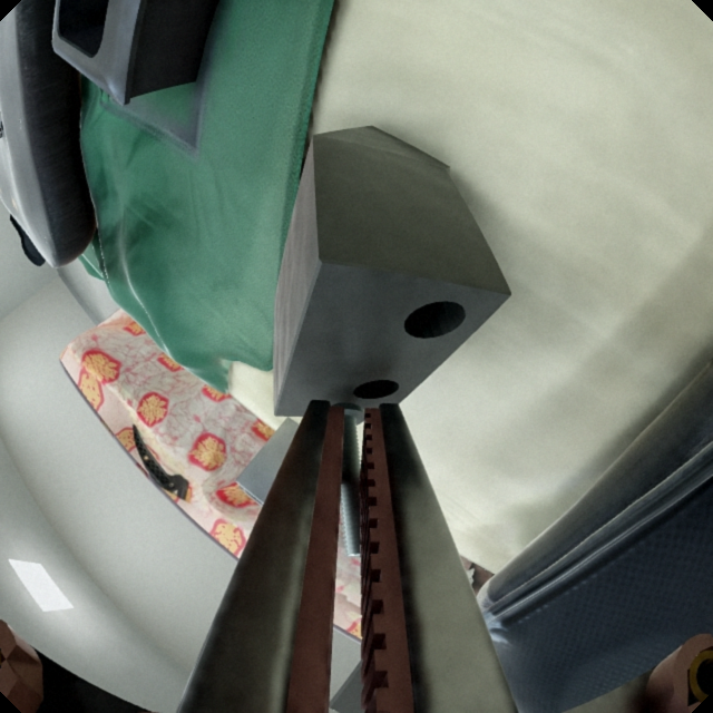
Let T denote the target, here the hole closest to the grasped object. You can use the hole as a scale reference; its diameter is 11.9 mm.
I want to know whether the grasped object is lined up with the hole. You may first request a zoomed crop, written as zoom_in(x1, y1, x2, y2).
zoom_in(220, 360, 460, 600)
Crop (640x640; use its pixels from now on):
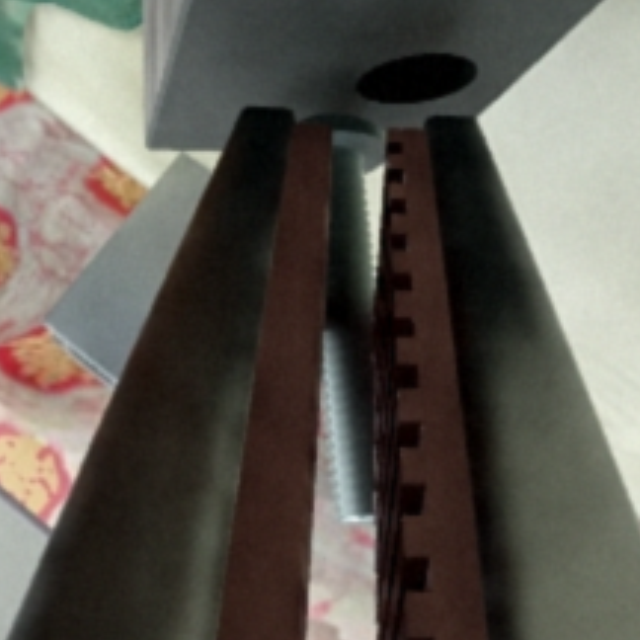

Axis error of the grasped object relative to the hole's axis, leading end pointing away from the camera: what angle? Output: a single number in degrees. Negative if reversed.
7

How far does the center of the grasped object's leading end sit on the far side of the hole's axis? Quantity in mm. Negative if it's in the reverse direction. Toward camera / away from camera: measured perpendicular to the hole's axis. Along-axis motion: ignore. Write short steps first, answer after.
Leading end at (328, 127), hole at (417, 80)
Gap along the axis ≈ 3.0 mm
Pushed straight in, it lands at (325, 98)
Its miss has a component of 6.8 px away from the camera
Scale that way ≈ 3.87 px/mm
Offset = 6.8 / 3.87 = 1.8 mm
=> 1.8

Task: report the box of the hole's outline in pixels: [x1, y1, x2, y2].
[356, 53, 477, 103]

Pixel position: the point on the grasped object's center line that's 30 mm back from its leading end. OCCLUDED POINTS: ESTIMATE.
(360, 434)

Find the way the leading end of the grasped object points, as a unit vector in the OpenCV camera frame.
[-0.11, -0.80, 0.59]

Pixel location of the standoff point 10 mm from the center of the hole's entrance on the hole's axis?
(432, 177)

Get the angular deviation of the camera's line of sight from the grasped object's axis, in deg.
62°

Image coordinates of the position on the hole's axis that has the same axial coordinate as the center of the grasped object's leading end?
(421, 109)

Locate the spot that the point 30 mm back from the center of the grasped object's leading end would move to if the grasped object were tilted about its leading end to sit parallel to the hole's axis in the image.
(363, 437)
